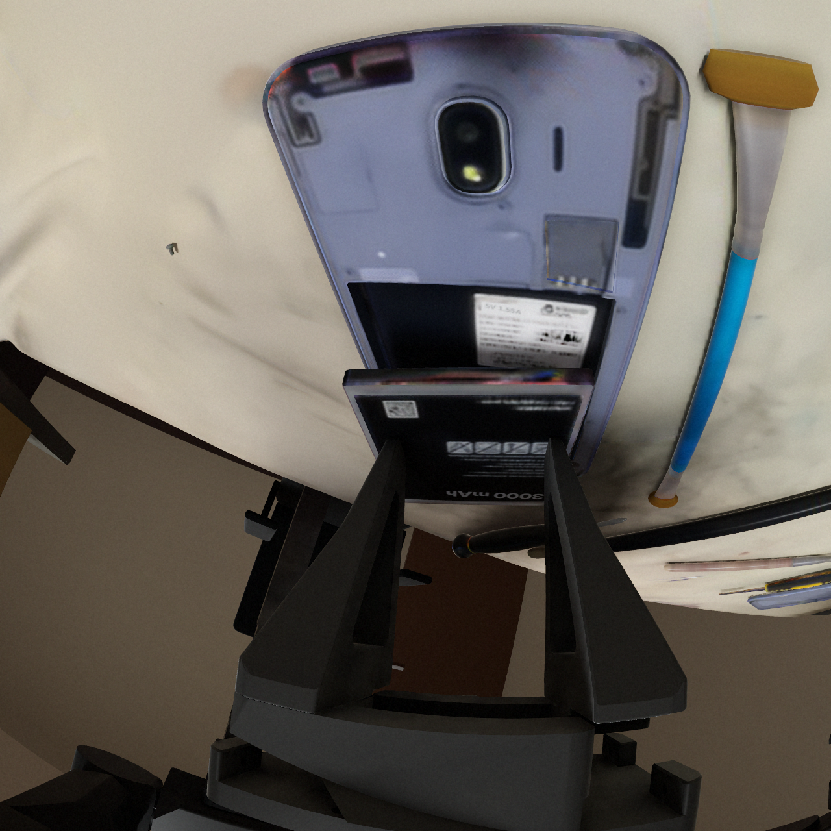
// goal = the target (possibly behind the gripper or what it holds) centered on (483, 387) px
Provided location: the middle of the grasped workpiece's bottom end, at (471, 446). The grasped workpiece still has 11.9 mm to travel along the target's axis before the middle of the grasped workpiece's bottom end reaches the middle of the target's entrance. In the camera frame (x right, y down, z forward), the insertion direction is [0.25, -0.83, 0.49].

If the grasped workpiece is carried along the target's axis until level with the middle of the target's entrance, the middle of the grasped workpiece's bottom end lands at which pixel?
(477, 415)

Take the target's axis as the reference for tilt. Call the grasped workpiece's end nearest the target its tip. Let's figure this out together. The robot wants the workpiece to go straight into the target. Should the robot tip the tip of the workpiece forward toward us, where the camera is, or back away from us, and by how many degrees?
Forward toward us, 2 degrees.

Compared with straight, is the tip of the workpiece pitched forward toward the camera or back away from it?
The tip is pitched back away from the camera.

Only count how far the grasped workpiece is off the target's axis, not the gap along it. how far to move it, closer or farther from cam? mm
closer, 16.3 mm

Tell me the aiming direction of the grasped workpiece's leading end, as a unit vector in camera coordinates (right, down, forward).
[0.09, -0.84, 0.54]

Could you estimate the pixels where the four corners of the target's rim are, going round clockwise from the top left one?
(344, 281), (618, 298), (573, 461), (404, 438)

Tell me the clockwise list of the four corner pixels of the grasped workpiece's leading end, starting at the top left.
(344, 368), (593, 367), (550, 494), (396, 491)

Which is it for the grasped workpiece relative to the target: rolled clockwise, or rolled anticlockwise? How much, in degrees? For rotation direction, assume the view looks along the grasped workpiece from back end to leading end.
Clockwise, 2°

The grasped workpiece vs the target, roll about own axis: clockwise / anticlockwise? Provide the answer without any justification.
Clockwise
